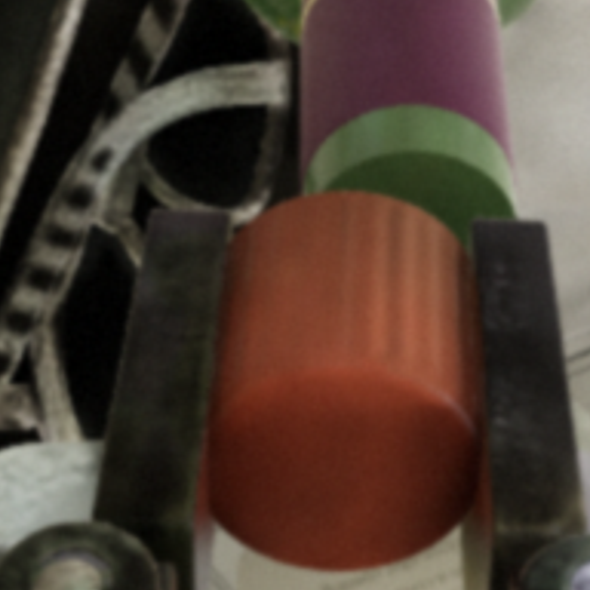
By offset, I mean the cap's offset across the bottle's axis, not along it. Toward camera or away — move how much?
2.0 mm away from the camera.
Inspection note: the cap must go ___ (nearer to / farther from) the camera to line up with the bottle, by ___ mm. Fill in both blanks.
Farther from, 2.0 mm
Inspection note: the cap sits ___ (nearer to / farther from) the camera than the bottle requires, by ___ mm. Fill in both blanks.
Nearer to, 2.0 mm
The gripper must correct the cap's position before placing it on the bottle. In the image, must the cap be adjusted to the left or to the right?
To the right
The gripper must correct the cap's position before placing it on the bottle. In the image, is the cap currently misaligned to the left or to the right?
To the left
